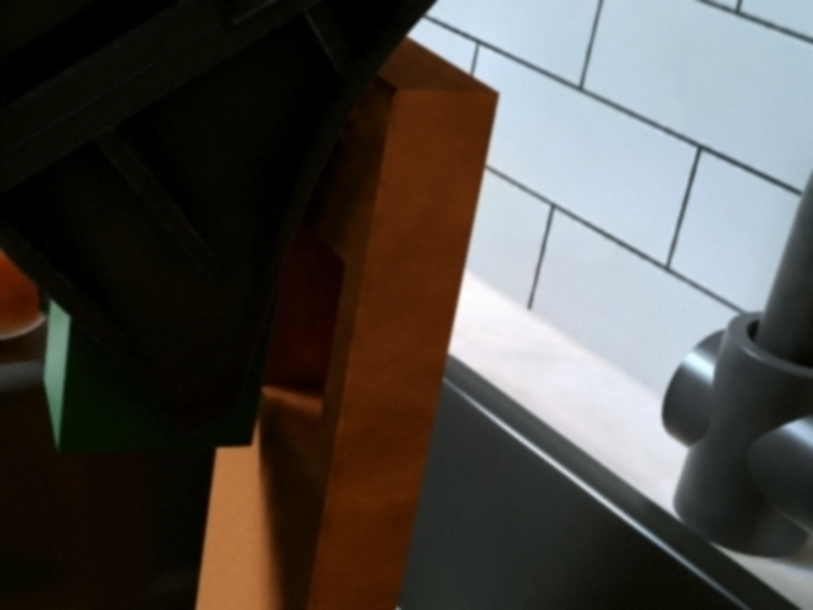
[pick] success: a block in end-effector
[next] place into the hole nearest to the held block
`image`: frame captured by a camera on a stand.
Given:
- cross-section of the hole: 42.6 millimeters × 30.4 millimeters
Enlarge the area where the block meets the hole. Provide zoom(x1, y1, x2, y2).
zoom(0, 130, 410, 540)
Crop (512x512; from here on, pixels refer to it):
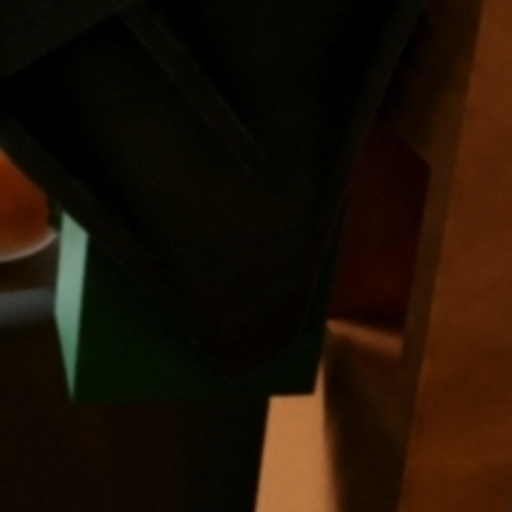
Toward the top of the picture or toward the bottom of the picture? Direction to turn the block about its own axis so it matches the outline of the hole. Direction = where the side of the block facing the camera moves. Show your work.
Across its leading end, its midline runs from [297, 351] to [330, 155]
Matched to the hole, that would run from [300, 357] to [327, 150]
So it's rolled about 6° toward the bottom of the picture
Answer: Up
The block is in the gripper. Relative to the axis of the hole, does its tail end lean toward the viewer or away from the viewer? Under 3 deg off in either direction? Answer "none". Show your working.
If it were straight, the block would be seen about 68° from end-on
It's seen about 75° from end-on
Its tail end leans 75 - 68 = 7° away from the viewer, so its leading end points toward the viewer
Answer: Away
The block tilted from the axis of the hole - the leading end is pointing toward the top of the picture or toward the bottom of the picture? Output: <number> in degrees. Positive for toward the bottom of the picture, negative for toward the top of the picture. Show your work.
Leading end at [313, 256]
30 mm back along its center line: [128, 256]
If it were straight, that would be at [133, 267]
The difference has a component of 10.4 px toward the top of the picture
At about 6.4 px/mm, that's 10.4 / 6.4 = 1.6 mm
Its tail end leans asin(1.6 / 30) = 3° that way, so its leading end points toward the bottom of the picture
Answer: 3
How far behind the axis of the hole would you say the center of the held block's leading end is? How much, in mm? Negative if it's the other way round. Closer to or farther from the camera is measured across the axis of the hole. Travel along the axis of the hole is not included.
6.1
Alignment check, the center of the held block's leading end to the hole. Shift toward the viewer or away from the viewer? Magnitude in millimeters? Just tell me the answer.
6.1 mm toward
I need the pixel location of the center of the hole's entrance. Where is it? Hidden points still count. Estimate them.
[373, 249]
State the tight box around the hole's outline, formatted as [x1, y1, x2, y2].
[323, 92, 431, 409]
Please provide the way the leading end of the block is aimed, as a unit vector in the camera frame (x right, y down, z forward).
[0.93, 0.01, 0.37]
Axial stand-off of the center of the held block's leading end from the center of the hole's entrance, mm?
8.1 mm
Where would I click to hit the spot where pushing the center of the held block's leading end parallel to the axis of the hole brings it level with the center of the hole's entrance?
[359, 253]
